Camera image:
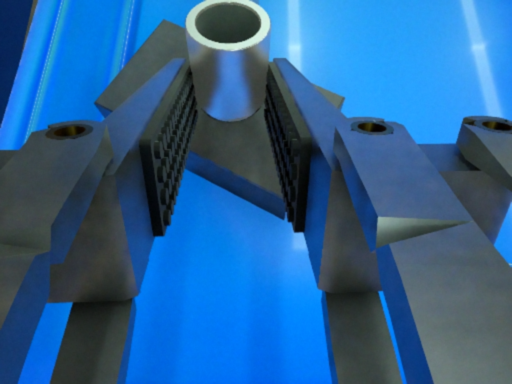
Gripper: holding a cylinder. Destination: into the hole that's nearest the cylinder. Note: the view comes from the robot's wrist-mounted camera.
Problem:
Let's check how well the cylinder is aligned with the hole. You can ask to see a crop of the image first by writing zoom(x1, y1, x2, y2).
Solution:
zoom(130, 0, 380, 250)
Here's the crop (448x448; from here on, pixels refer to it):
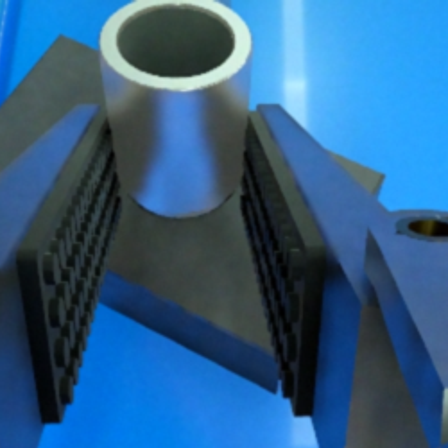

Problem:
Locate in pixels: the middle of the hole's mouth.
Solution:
(180, 166)

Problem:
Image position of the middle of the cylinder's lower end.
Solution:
(180, 178)

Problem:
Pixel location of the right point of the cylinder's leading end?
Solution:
(233, 174)

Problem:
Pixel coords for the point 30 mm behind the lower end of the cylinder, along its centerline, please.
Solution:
(176, 44)

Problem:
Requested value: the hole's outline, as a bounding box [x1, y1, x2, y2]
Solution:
[119, 116, 242, 219]

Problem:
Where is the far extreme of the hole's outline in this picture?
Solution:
(174, 117)

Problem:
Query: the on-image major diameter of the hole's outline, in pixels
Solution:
124 px

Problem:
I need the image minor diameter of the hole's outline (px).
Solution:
102 px

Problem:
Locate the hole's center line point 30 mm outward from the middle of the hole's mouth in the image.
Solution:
(167, 65)

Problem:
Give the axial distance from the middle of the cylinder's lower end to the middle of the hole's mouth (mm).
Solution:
11.8 mm

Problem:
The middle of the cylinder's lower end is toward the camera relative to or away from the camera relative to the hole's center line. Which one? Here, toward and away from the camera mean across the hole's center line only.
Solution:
toward

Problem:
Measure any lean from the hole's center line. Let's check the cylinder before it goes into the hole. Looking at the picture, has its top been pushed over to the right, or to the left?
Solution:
Right

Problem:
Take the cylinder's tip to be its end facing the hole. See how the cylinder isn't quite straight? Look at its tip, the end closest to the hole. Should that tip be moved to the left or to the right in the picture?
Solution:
Right

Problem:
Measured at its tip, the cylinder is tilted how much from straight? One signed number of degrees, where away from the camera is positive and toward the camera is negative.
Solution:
-9.0°

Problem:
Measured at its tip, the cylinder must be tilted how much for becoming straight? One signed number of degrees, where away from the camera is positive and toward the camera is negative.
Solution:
+9.0°
